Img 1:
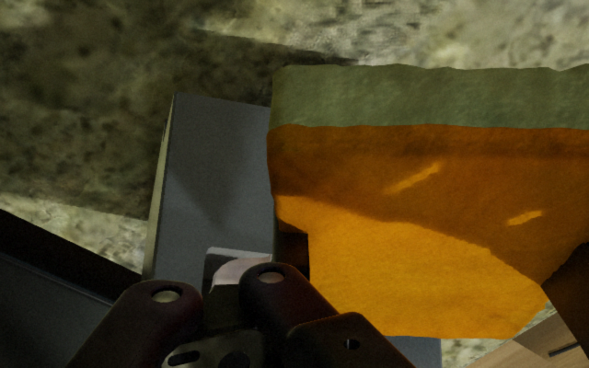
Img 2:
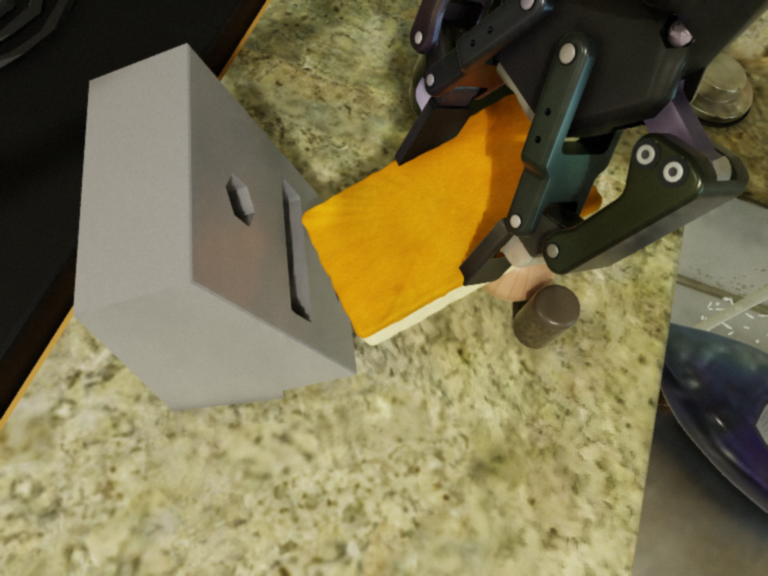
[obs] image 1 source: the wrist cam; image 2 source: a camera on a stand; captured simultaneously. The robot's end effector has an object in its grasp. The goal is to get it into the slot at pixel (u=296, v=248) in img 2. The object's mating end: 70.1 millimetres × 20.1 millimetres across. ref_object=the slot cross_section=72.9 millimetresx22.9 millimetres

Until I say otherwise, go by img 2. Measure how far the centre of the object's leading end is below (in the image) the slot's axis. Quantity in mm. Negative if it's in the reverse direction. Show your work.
Leading end at (332, 280), slot at (296, 248)
Gap along the axis ≈ 19.8 mm
Pushed straight in, it lands at (292, 291)
Its miss has a component of 40.0 px toward the bottom of the picture
Scale that way ≈ 2.1 px/mm
Offset = 40.0 / 2.1 = 19.0 mm
So: 19.0
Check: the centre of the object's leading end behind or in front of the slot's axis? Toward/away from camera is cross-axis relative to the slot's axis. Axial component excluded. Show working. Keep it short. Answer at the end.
Img 2: leading end at (332, 280), slot at (296, 248)
Img 1: leading end at (400, 309), slot at (307, 290)
Let g be the gap along the axis, d the offset away from img 2's camera, and s the offset downward in img 2
s ≈ 19.0 mm
In img 2 it looks 11.4 mm out along the axis: 0.93 g + 0.35 d - 0.01 s = 11.4
In img 1 it looks 24.6 mm across the axis (down is positive): -0.95 d + 0.32 s = 24.6
Solving: g = 19.8 mm, d = -19.5 mm
So: In front
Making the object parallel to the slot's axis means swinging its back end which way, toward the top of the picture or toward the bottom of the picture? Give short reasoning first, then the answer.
Leading end at (332, 280)
50 mm back along its center line: (428, 226)
If it were straight, that would be at (438, 253)
The difference has a component of 28.0 px toward the top of the picture
At about 2.27 px/mm, that's 28.0 / 2.27 = 12.3 mm
Its back end leans asin(12.3 / 50) = 14° that way, so its leading end points toward the bottom of the picture
So: Down
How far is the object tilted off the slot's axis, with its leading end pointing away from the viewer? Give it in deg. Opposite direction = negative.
-11
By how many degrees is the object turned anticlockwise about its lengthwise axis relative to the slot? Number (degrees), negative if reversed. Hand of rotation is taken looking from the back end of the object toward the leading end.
-1
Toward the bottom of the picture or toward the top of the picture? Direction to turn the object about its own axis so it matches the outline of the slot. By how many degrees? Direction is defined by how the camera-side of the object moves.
Down, 1°
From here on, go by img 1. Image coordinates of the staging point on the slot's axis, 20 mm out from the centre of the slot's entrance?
(325, 274)
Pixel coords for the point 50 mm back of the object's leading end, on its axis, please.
(420, 250)
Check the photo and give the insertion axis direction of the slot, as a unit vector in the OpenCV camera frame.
[-0.27, 0.39, 0.88]
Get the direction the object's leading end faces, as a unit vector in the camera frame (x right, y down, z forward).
[0.04, 0.47, 0.88]
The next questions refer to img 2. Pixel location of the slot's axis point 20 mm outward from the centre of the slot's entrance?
(333, 238)
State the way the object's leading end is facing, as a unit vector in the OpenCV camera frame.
[-0.87, 0.49, 0.06]
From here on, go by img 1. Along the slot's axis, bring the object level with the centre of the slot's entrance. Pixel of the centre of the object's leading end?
(377, 322)
